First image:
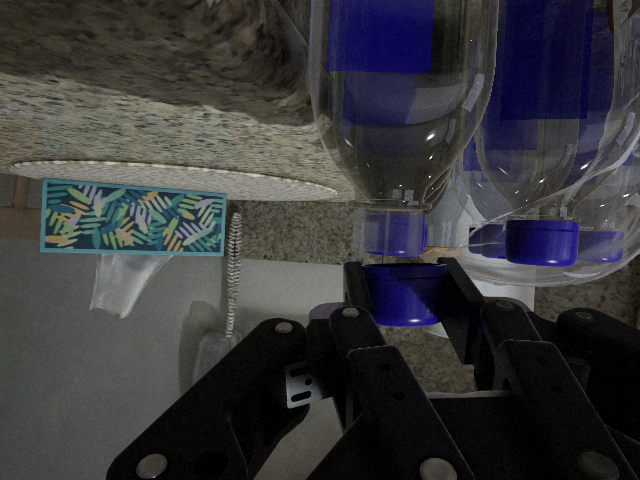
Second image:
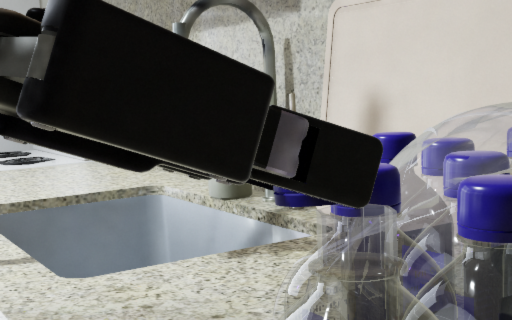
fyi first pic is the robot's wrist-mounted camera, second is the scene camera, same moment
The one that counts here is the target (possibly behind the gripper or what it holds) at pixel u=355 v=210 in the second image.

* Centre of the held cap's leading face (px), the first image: [402, 264]
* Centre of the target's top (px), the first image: [386, 253]
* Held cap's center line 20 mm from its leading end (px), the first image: [403, 321]
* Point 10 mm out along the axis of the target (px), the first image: [384, 279]
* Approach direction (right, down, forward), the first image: [0.05, -1.00, -0.01]
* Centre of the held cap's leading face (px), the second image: [322, 199]
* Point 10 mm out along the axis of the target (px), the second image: [354, 179]
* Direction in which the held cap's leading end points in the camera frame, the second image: [0.09, 0.99, 0.05]
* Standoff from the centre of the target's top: 3 mm
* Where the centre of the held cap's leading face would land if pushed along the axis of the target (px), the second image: [323, 210]
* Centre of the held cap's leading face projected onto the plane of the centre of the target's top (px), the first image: [402, 255]
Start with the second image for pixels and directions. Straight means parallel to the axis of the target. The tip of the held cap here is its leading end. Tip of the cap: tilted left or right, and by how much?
Right by 3.0°
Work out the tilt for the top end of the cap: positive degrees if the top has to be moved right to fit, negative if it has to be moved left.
+3.0°
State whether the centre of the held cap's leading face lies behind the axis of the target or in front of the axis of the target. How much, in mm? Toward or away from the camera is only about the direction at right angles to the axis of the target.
Behind, 1 mm
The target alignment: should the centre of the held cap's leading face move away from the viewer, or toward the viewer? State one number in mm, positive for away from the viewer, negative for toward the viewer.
-1
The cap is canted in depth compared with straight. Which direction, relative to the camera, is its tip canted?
Toward the camera
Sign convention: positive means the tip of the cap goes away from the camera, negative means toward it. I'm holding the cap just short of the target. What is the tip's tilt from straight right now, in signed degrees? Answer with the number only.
-3.3
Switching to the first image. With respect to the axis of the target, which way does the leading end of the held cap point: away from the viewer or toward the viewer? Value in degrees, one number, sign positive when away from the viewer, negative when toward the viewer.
0.7
